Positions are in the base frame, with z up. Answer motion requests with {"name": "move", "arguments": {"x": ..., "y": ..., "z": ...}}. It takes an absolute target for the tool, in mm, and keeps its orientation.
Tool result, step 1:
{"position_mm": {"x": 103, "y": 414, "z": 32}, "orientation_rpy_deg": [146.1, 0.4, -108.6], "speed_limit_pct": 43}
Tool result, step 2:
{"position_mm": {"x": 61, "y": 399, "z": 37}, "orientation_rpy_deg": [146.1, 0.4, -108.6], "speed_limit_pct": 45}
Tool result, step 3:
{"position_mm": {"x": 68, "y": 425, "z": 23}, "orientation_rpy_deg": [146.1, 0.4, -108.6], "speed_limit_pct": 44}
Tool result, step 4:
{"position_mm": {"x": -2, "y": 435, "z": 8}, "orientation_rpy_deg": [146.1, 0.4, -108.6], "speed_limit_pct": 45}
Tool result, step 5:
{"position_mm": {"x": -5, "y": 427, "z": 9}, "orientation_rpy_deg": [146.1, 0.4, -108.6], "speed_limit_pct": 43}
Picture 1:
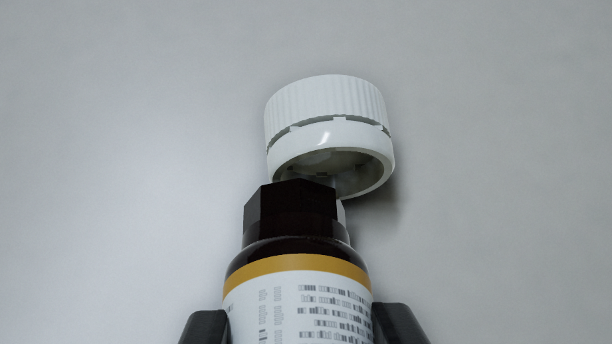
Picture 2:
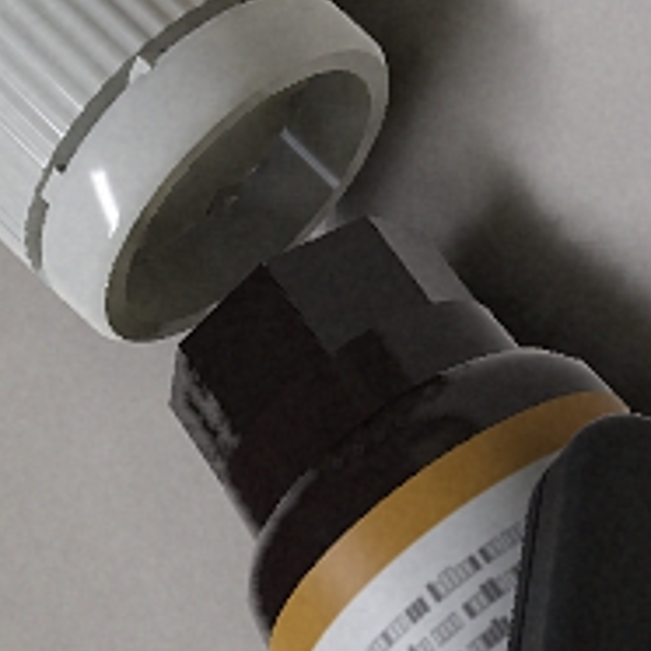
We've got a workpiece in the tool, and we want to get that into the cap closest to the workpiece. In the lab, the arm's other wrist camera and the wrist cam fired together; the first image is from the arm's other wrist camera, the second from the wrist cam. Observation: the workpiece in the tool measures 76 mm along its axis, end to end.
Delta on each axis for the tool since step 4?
{"x": -3, "y": -8, "z": 1}
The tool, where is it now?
{"x": -5, "y": 427, "z": 9}
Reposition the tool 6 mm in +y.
{"name": "move", "arguments": {"x": -5, "y": 433, "z": 9}}
